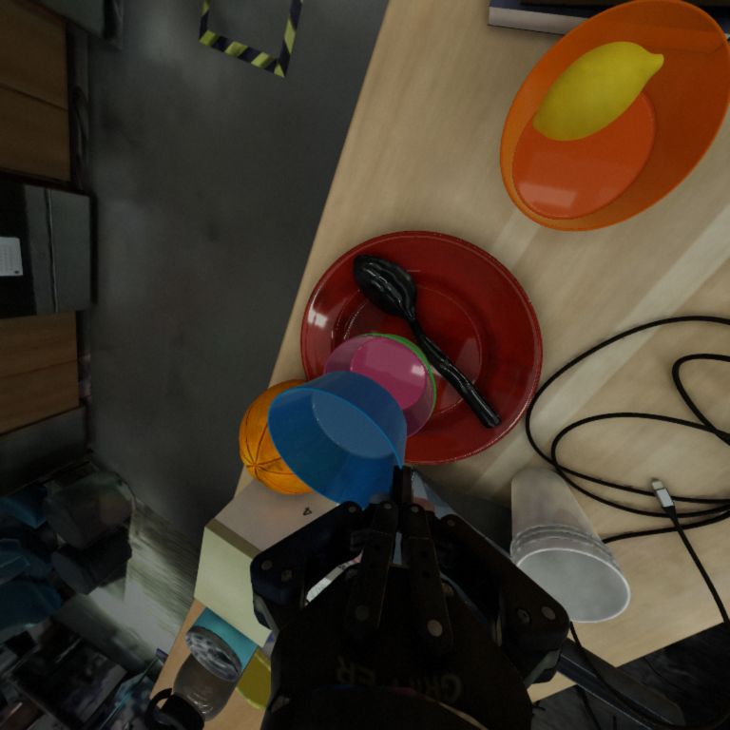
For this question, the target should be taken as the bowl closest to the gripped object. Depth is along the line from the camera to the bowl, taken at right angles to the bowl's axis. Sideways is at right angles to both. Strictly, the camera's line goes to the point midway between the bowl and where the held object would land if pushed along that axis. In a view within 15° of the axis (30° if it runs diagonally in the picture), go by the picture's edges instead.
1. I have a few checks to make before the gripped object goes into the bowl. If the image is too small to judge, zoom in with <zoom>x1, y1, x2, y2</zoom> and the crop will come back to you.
<zoom>260, 240, 470, 450</zoom>
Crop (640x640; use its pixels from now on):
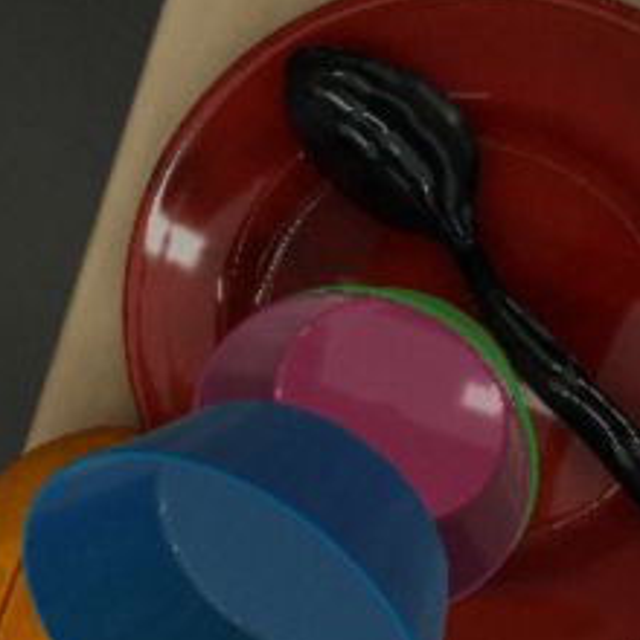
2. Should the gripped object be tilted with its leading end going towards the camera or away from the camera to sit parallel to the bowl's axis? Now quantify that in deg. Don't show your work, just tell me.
11 degrees away
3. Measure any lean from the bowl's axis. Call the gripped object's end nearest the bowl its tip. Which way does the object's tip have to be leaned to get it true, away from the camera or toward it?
Away
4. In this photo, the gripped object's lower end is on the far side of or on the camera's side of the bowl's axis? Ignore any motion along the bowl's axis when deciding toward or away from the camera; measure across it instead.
far side
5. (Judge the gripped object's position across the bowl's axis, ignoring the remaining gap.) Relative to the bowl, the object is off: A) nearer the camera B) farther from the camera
B
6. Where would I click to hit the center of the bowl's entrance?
(348, 463)
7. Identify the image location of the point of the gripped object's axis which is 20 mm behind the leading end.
(262, 581)
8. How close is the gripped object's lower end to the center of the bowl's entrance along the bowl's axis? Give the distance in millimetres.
42 mm
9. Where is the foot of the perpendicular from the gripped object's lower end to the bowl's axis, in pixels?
(304, 521)
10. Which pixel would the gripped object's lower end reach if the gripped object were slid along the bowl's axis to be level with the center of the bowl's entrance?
(339, 478)
